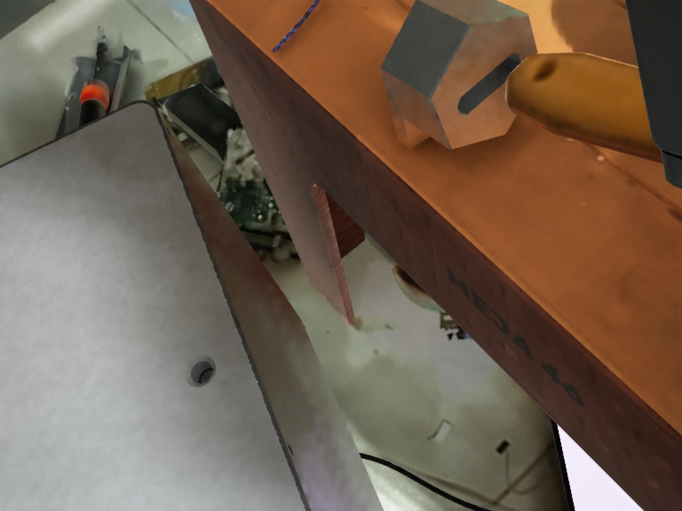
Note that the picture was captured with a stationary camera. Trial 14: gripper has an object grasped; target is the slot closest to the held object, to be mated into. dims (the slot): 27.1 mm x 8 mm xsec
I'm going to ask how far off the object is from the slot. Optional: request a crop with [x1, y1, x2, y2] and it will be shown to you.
[362, 0, 682, 320]
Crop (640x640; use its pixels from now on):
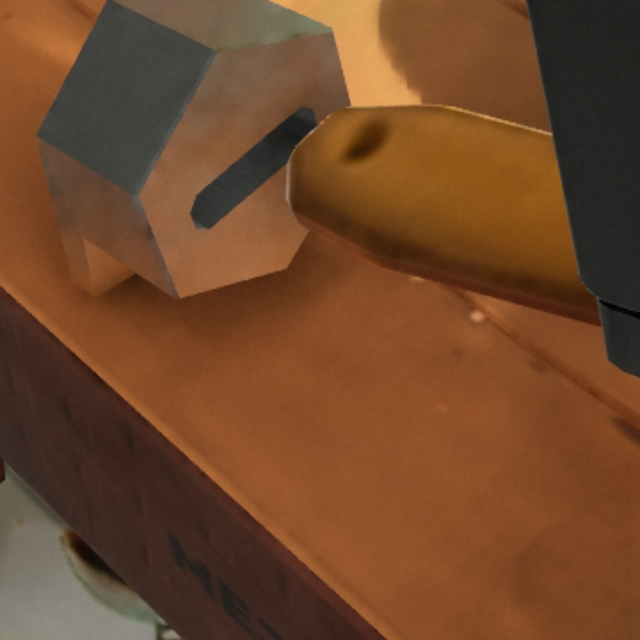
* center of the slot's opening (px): (254, 168)
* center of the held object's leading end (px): (302, 148)
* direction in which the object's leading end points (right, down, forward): [-0.64, -0.41, 0.65]
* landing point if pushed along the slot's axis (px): (273, 133)
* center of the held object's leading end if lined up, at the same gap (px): (282, 183)
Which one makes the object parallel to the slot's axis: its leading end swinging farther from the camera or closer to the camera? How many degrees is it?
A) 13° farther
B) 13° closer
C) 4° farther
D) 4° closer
C
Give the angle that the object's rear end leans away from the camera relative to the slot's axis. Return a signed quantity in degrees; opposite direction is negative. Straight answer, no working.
4
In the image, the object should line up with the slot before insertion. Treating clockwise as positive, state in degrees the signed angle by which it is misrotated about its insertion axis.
-9°
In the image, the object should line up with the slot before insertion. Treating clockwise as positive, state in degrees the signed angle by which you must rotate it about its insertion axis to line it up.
+9°
